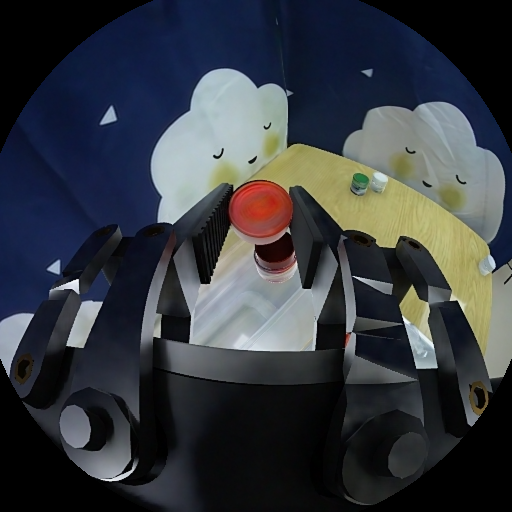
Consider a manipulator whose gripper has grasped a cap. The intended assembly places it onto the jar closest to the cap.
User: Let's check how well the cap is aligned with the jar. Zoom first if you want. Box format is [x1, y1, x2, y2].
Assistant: [200, 170, 310, 280]
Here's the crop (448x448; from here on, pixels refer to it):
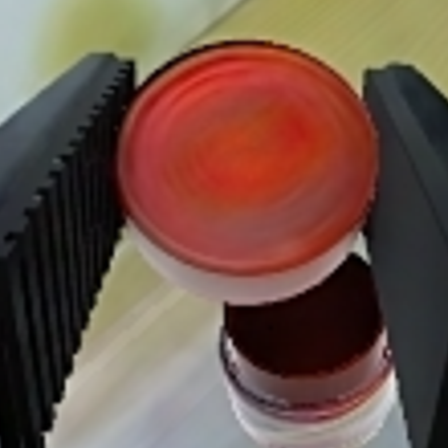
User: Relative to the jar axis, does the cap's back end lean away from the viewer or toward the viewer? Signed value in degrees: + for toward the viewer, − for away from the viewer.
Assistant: 18
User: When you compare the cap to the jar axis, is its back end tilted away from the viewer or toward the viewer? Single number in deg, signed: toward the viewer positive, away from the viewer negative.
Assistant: 18
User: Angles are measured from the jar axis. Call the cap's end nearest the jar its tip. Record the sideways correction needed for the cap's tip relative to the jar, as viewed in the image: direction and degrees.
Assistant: Right, 5°
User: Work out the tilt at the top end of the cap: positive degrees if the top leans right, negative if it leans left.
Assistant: +5°
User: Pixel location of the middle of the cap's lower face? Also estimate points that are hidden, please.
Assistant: (245, 186)
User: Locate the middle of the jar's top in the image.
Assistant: (304, 305)
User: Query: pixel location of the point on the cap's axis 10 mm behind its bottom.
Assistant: (245, 152)
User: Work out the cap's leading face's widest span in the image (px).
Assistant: 246 px
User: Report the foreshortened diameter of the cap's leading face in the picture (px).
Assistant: 221 px
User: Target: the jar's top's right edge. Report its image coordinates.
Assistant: (386, 294)
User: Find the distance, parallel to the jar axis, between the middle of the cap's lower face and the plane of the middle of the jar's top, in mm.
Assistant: 31.1 mm
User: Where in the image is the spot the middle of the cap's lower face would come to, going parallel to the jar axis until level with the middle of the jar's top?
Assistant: (267, 309)
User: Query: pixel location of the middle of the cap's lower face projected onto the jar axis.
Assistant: (290, 181)
